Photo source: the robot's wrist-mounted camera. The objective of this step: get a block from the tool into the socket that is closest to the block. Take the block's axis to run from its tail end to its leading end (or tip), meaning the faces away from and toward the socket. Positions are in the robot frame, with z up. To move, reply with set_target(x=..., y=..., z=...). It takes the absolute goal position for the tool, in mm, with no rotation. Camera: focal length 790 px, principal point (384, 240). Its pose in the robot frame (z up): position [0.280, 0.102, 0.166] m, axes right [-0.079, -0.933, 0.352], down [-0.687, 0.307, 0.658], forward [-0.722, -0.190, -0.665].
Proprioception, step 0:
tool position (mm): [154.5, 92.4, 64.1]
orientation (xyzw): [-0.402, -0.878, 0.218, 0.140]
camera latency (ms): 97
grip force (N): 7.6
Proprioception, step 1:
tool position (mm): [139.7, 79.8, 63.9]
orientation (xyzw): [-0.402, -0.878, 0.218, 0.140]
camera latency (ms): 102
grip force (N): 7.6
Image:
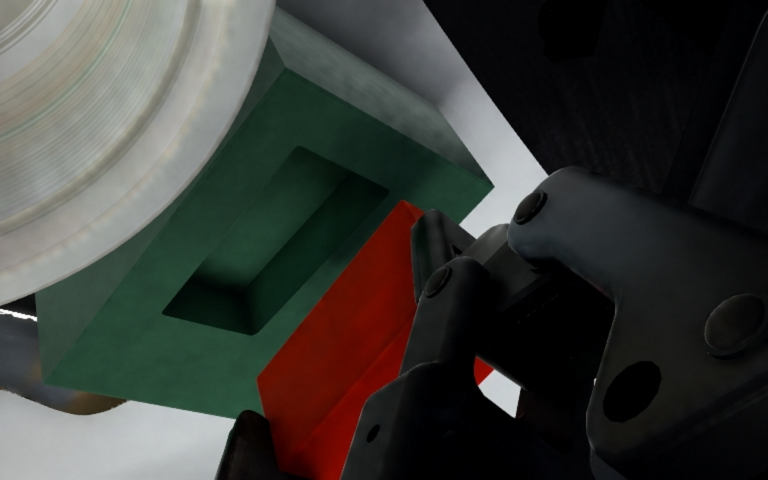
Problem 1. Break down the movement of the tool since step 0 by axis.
[-14.8, -12.6, -0.2]
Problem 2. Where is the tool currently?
[139.7, 79.8, 63.9]
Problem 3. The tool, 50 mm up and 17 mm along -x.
set_target(x=122.7, y=79.8, z=113.9)
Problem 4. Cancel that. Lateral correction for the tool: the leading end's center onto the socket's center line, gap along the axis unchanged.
set_target(x=136.6, y=95.3, z=63.9)
